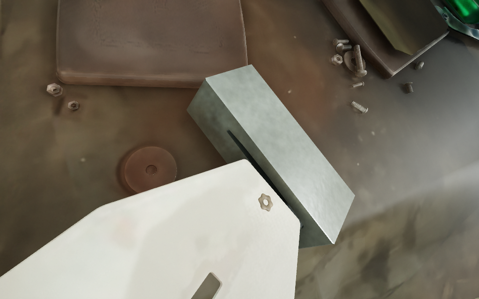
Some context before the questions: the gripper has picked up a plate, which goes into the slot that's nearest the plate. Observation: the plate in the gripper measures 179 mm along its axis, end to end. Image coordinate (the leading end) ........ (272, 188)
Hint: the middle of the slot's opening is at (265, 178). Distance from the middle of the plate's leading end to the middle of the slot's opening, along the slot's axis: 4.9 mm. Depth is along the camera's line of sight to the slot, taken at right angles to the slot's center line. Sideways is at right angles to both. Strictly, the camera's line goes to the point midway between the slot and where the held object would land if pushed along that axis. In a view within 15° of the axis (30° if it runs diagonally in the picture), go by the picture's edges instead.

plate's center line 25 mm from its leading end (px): (246, 228)
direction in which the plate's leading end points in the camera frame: [0.50, -0.49, 0.71]
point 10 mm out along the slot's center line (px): (254, 189)
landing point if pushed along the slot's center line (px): (277, 182)
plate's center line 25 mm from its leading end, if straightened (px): (240, 223)

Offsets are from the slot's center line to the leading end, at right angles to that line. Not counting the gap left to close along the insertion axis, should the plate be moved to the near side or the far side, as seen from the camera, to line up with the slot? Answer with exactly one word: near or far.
far

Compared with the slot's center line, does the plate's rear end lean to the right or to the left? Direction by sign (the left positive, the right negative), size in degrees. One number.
-6.9

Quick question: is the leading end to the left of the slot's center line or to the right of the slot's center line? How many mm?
right, 5.4 mm
